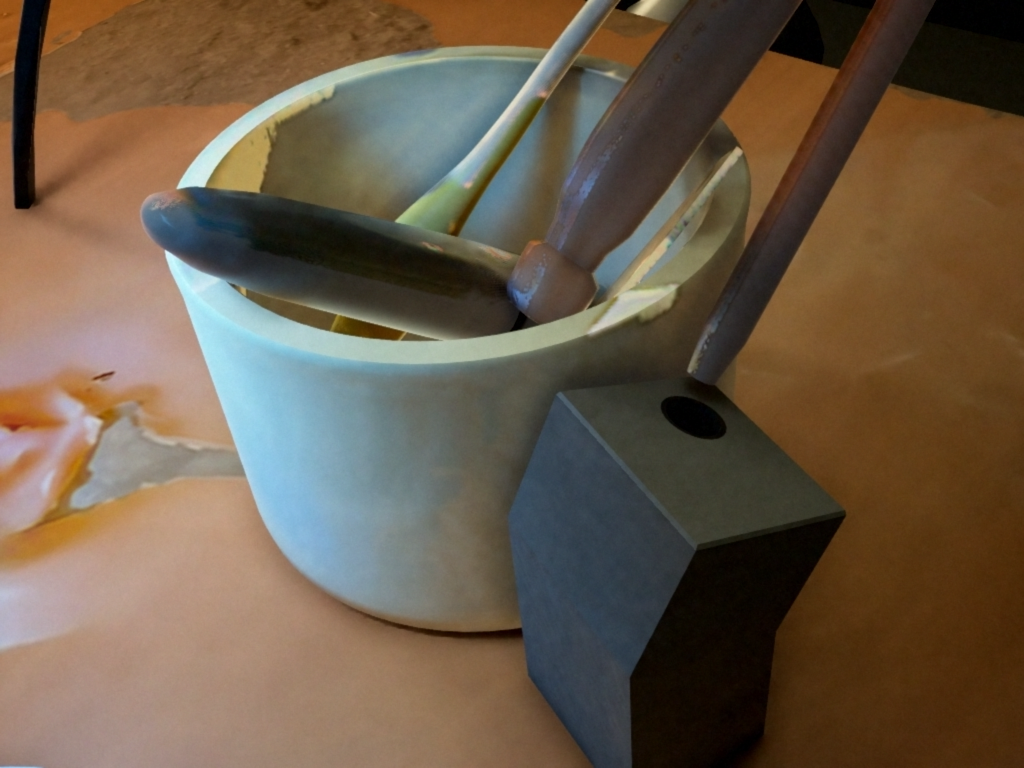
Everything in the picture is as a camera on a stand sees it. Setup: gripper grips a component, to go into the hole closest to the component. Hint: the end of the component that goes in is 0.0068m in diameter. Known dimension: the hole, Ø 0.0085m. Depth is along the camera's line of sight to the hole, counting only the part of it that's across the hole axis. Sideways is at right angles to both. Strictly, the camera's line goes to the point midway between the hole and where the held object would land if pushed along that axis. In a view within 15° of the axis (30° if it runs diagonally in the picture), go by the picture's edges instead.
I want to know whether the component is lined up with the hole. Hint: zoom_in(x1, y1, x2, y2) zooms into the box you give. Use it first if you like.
zoom_in(580, 210, 850, 480)
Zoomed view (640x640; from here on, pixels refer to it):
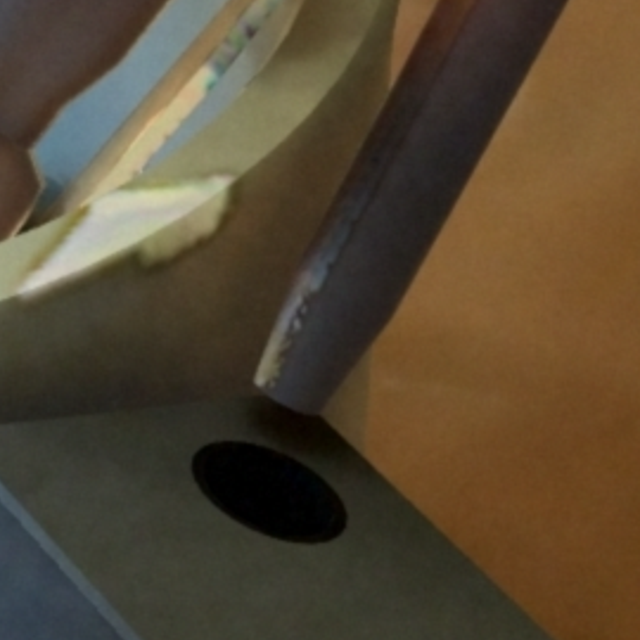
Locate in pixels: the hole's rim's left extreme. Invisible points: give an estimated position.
(206, 461)
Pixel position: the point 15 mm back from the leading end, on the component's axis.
(399, 191)
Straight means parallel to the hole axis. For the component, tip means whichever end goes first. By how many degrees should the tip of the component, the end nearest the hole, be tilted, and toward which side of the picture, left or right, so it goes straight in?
3° to the right
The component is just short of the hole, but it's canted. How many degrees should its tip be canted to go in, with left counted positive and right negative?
-3°
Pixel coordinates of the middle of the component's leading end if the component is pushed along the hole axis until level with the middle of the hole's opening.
(274, 425)
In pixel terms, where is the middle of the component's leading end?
(288, 395)
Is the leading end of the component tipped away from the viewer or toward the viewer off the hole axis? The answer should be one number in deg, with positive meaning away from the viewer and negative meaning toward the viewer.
-11
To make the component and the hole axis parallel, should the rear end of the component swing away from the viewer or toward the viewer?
toward
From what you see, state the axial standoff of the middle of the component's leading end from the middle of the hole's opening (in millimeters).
2.4
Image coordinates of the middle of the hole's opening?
(269, 491)
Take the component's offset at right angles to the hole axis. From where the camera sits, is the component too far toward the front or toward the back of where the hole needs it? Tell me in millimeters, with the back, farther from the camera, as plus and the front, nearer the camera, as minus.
+8.1 mm
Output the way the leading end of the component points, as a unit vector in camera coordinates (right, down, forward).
[-0.40, 0.84, 0.36]
